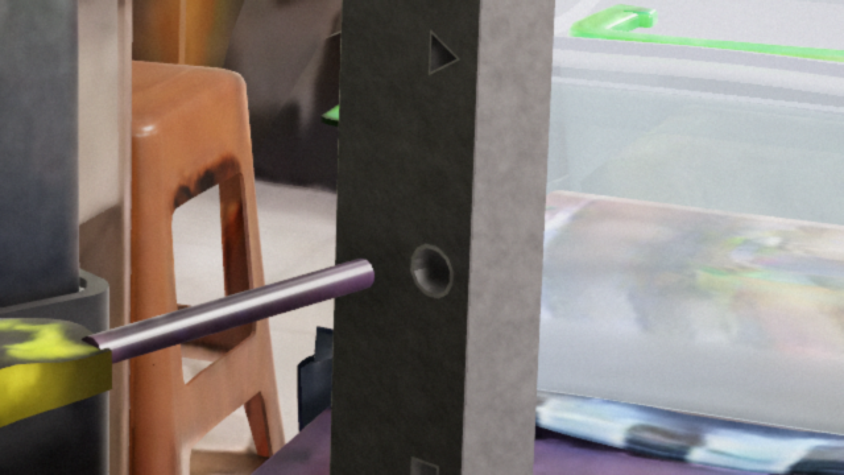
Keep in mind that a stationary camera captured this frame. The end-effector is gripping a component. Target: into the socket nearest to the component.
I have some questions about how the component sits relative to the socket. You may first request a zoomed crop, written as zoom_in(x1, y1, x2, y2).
zoom_in(280, 150, 490, 360)
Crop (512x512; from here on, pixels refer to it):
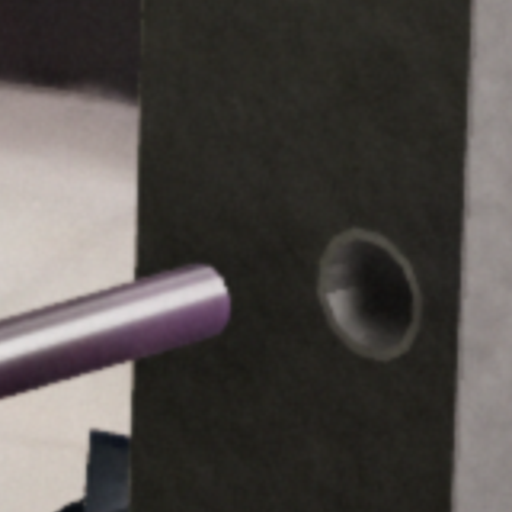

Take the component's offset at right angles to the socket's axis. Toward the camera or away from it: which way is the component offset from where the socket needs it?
Away
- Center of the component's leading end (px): (203, 300)
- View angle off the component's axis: 45 deg
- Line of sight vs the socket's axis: 44 deg
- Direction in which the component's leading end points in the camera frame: [0.65, -0.20, 0.73]
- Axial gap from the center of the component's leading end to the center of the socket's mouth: 18.2 mm
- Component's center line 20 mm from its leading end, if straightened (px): (71, 339)
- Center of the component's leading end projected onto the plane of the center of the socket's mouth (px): (318, 265)
